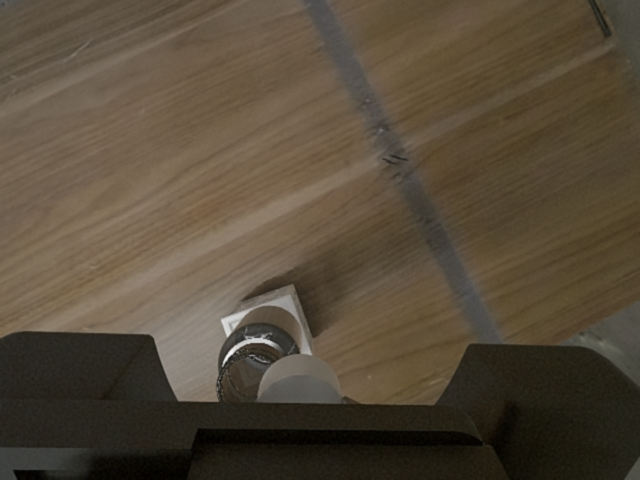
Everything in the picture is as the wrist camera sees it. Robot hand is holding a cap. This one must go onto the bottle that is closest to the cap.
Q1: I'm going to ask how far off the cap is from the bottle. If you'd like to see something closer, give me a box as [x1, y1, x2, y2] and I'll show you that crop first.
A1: [150, 210, 420, 480]
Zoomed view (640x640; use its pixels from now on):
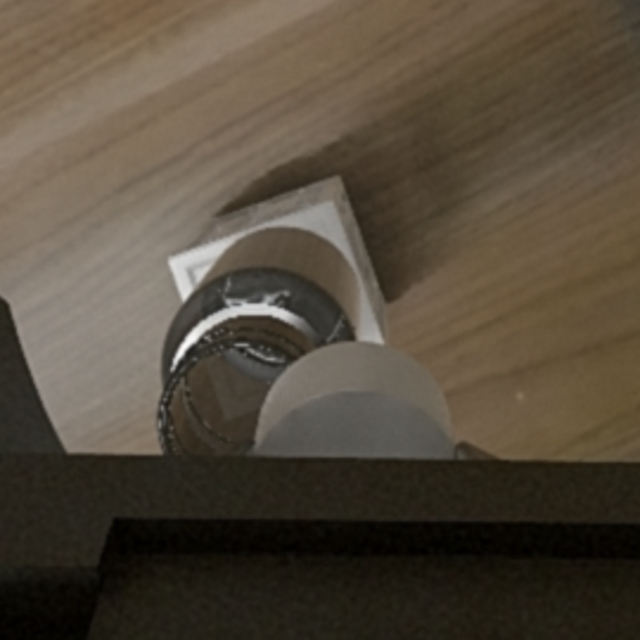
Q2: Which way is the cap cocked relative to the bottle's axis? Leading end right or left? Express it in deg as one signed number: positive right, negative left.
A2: -2
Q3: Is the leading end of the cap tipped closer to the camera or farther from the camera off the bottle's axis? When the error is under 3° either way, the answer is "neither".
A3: Closer
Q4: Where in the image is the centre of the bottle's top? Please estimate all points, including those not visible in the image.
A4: (240, 422)
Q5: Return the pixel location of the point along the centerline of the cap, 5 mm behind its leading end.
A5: (354, 447)
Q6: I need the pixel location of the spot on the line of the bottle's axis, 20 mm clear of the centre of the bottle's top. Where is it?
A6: (221, 475)
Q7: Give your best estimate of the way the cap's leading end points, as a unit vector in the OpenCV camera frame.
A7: [-0.06, -0.11, 0.99]
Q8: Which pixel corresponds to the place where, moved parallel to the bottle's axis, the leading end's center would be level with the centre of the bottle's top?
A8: (355, 422)
